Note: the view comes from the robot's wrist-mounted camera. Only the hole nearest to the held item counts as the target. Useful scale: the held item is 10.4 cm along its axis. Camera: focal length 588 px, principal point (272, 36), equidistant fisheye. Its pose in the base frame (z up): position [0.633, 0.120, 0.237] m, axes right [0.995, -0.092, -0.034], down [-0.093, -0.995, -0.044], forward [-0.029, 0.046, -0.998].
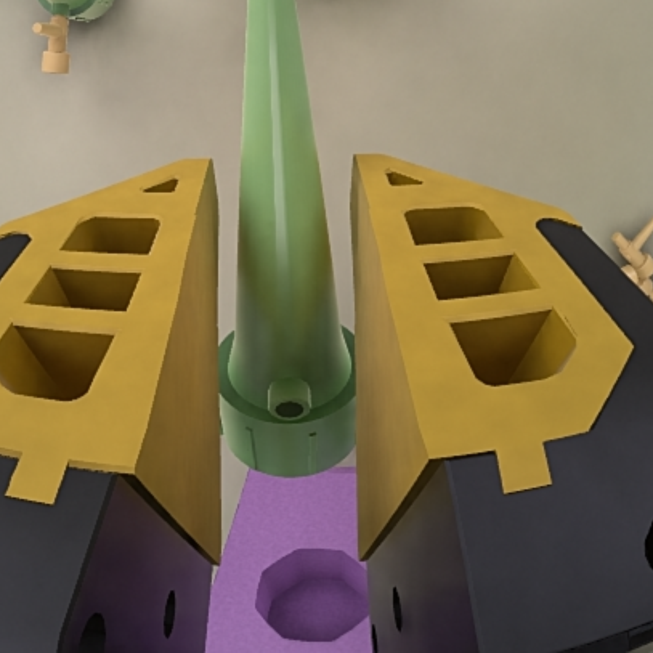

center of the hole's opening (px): (314, 593)
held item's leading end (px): (292, 421)
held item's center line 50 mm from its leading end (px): (284, 244)
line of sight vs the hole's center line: 21.1°
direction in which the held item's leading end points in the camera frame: [0.04, 0.95, 0.30]
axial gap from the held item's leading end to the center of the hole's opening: 88.6 mm
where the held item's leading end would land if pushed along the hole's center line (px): (314, 573)
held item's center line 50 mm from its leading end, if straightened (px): (267, 237)
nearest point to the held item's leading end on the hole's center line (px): (291, 448)
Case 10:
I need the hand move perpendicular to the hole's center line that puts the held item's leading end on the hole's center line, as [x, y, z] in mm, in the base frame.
[-0.3, -2.3, 7.3]
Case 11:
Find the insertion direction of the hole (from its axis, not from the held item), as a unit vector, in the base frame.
[0.00, -0.95, -0.30]
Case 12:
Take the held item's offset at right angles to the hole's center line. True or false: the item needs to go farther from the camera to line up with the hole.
False
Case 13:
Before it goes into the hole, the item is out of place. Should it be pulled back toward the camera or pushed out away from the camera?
Pulled back
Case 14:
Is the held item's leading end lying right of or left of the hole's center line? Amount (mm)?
right, 1.0 mm
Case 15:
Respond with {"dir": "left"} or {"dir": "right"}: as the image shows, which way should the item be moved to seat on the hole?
{"dir": "left"}
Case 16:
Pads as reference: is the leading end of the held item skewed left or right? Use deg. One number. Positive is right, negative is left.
+1.0
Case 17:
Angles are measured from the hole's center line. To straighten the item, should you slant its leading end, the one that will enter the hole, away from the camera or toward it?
toward
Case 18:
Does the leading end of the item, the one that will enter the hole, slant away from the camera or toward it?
away
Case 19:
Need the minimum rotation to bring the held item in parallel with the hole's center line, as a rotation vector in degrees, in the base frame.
[-3, -1, 3]
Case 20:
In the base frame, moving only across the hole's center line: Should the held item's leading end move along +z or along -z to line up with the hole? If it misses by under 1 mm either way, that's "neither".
+z
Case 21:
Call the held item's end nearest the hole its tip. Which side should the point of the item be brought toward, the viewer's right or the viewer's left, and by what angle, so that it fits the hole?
The viewer's right, 3.0°
